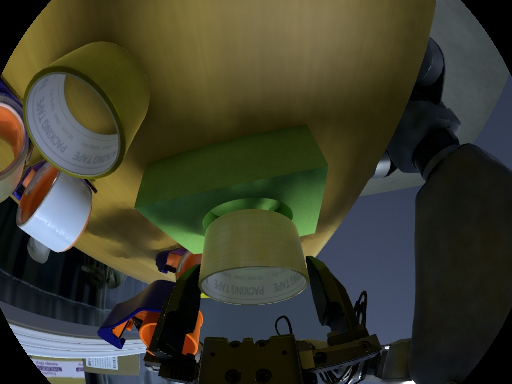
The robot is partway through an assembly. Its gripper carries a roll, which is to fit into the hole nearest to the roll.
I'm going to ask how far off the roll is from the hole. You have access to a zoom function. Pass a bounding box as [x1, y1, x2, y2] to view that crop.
[160, 140, 320, 300]
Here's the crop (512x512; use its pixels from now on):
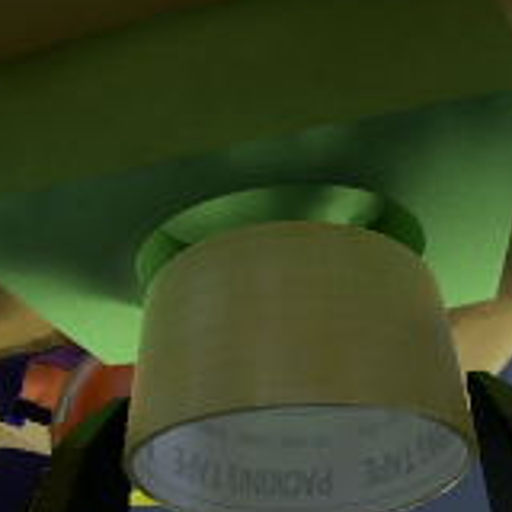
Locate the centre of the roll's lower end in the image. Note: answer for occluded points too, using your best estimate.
(294, 324)
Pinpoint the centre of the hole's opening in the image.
(282, 268)
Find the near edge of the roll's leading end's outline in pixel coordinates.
(285, 219)
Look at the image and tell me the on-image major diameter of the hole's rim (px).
290 px
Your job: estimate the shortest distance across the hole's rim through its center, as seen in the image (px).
137 px
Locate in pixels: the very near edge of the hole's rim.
(272, 186)
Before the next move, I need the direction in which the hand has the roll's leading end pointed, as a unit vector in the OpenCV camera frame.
[-0.05, -0.64, 0.76]
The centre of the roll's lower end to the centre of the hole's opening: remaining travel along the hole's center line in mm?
17.5 mm
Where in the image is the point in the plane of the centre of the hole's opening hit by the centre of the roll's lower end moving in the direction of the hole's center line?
(287, 267)
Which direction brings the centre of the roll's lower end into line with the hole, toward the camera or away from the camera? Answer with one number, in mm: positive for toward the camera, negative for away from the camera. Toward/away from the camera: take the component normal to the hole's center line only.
-0.8
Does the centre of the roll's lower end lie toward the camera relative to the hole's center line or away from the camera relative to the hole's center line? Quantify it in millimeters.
Toward, 0.8 mm
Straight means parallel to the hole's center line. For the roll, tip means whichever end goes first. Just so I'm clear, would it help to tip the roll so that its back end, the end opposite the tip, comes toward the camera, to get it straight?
No
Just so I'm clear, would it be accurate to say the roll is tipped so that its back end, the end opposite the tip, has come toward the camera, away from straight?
Yes
